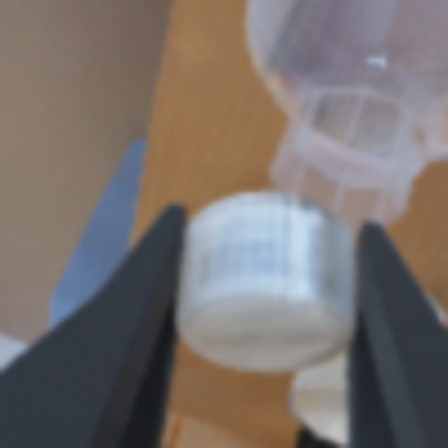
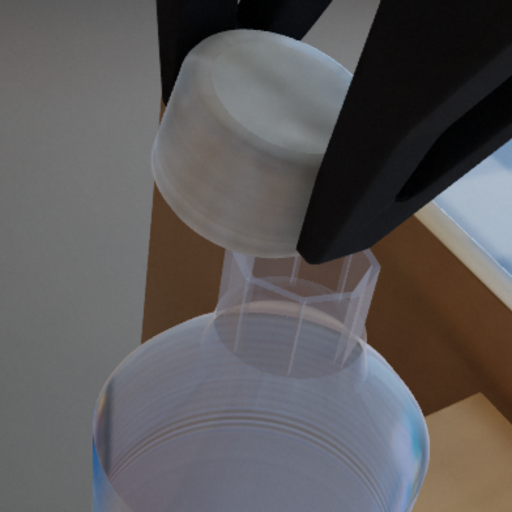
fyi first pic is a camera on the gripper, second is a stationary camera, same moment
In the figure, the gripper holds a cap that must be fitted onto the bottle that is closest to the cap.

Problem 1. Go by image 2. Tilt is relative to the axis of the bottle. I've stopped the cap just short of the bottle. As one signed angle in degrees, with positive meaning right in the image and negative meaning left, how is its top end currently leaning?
11°
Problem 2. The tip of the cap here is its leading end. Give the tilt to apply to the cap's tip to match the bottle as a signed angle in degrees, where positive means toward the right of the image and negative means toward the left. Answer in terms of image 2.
+11°
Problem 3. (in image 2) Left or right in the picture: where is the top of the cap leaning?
Right
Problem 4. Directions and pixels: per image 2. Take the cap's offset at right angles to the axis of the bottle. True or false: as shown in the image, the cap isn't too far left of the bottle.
False
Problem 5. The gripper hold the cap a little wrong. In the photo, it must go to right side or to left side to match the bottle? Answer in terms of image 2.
Right side
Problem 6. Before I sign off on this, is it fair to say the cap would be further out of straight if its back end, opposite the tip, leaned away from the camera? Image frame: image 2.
No
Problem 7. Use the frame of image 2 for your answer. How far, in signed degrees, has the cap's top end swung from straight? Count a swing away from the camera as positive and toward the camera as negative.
-10°
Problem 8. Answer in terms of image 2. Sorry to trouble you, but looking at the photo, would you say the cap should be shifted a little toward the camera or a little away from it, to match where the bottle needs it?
toward
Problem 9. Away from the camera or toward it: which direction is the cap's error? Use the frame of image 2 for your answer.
Away from the camera.
